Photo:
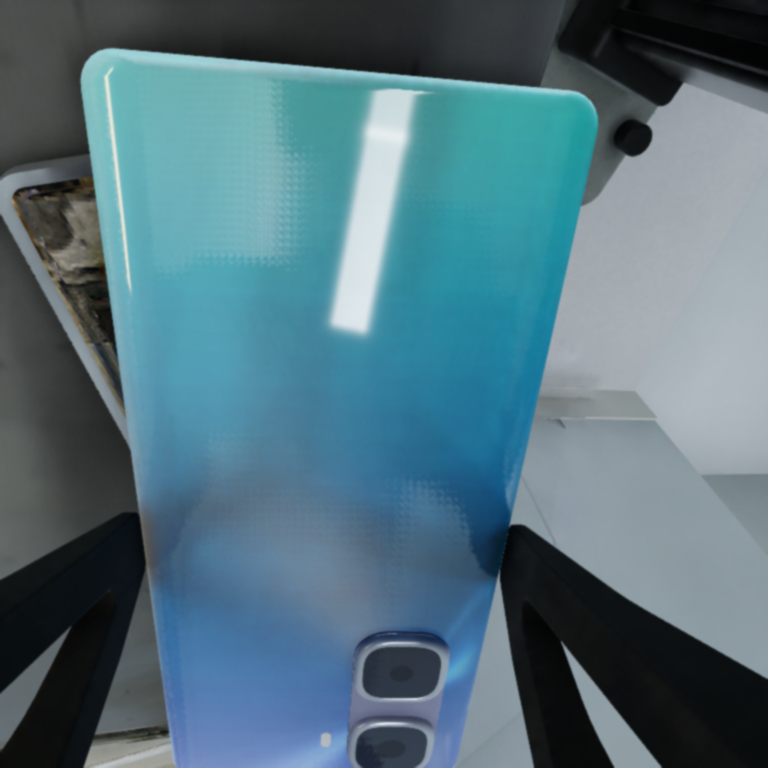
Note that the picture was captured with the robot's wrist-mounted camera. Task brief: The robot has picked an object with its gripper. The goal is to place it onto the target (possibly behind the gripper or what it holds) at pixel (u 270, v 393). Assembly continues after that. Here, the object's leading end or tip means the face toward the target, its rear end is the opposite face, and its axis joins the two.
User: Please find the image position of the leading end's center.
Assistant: (328, 530)

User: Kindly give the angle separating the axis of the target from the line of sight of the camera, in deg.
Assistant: 40

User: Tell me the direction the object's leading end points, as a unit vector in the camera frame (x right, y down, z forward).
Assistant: [-0.04, -0.44, 0.90]

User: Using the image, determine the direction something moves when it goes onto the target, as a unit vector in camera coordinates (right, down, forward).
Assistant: [-0.20, -0.62, 0.75]

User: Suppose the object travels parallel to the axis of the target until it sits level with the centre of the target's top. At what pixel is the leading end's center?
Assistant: (312, 427)

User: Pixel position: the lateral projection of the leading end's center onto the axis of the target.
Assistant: (278, 497)

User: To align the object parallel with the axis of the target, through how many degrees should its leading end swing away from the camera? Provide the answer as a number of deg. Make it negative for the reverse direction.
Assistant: -13

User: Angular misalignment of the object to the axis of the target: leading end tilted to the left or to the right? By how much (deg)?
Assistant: 9° right

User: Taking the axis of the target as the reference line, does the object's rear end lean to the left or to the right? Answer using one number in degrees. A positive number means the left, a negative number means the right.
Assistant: 9

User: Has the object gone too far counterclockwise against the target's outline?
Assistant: No

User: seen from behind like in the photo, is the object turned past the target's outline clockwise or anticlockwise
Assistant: clockwise

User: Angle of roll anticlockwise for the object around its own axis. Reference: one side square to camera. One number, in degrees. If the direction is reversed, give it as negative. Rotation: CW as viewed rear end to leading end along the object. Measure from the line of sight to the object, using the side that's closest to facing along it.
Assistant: 1

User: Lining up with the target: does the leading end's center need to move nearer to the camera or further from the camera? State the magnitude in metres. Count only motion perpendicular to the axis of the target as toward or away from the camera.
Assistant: 0.012 m nearer
